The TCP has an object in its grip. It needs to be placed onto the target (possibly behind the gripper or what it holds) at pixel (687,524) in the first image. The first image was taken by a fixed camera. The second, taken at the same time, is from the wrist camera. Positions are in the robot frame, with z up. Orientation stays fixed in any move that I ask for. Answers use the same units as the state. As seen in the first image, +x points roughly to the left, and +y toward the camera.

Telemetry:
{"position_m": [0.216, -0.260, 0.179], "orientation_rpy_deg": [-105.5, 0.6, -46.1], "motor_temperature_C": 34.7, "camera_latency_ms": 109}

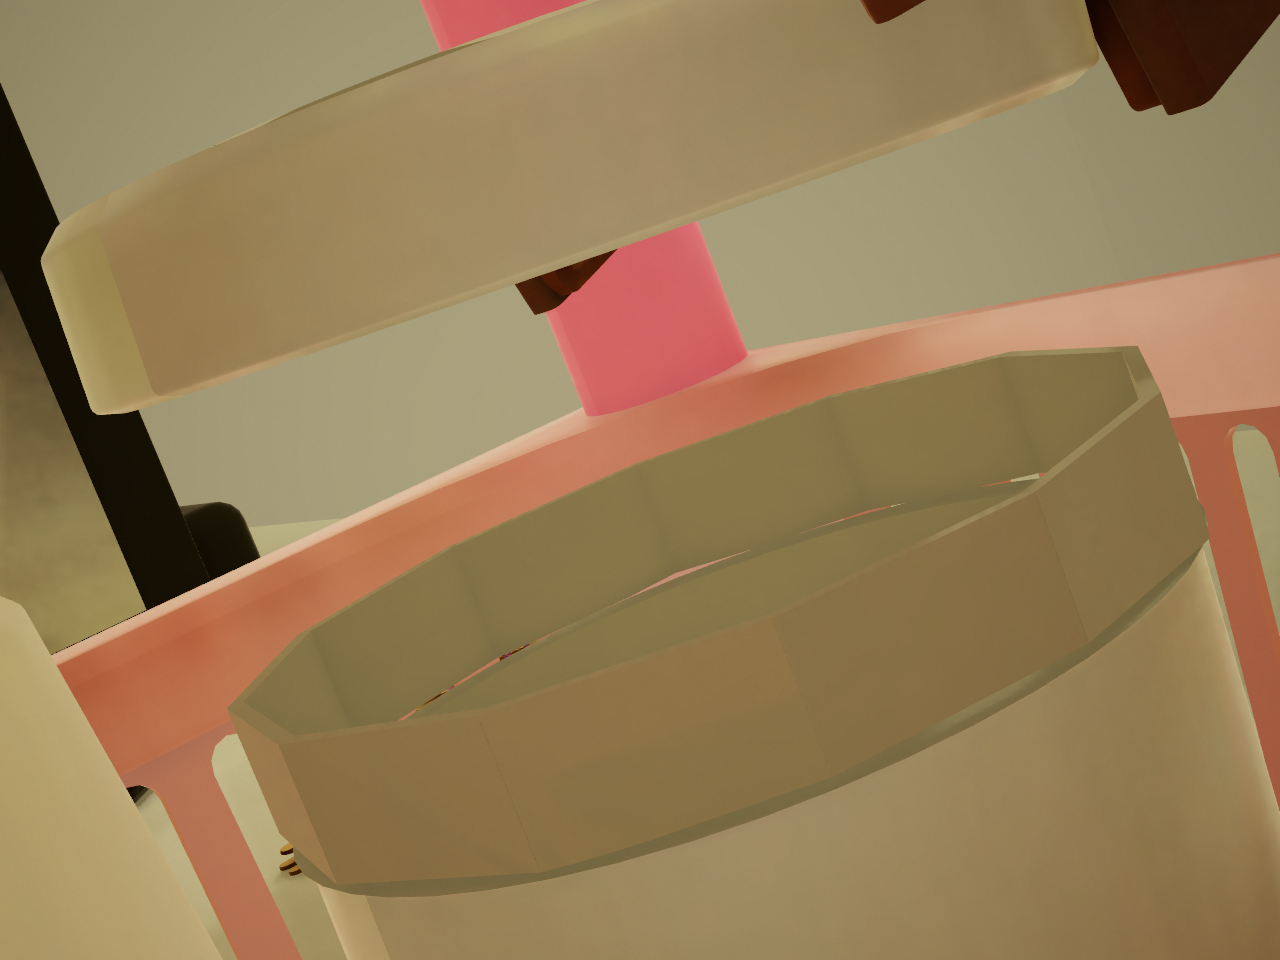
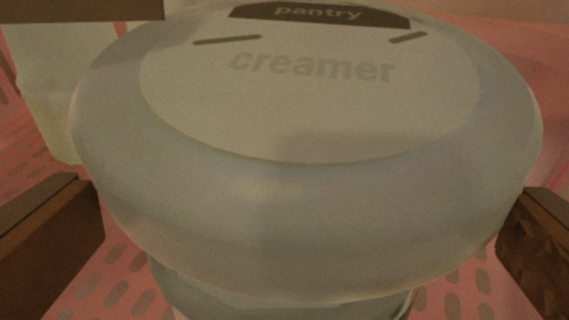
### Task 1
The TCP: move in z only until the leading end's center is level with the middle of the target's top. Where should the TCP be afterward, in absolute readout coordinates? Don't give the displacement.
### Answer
[0.216, -0.260, 0.155]
